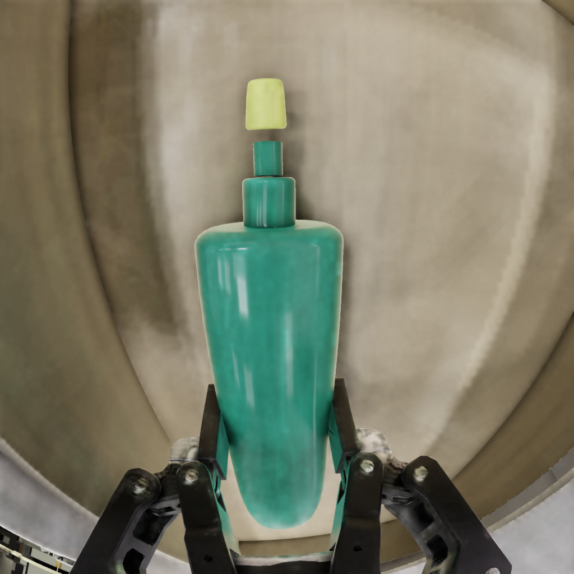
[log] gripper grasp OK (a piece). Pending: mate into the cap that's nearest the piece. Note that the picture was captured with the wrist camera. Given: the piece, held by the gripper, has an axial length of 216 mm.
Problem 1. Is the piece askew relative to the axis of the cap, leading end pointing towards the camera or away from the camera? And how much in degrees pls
10.6 degrees away

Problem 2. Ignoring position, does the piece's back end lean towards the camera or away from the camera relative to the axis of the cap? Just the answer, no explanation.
Towards

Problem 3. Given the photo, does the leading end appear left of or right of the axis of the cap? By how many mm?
0.3 mm right

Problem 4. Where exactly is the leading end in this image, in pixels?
[267, 142]

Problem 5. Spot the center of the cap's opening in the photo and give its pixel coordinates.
[266, 129]

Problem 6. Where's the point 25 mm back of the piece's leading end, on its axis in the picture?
[269, 223]

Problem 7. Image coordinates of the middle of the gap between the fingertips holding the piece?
[276, 391]

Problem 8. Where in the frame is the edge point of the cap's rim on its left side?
[249, 129]

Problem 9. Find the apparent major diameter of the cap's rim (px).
33

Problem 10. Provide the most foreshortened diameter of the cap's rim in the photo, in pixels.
1

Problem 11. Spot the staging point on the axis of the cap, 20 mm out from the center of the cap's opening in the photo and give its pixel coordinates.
[268, 193]

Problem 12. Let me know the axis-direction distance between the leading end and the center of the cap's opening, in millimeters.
4.3

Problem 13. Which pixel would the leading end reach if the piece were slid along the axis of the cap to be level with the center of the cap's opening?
[267, 128]
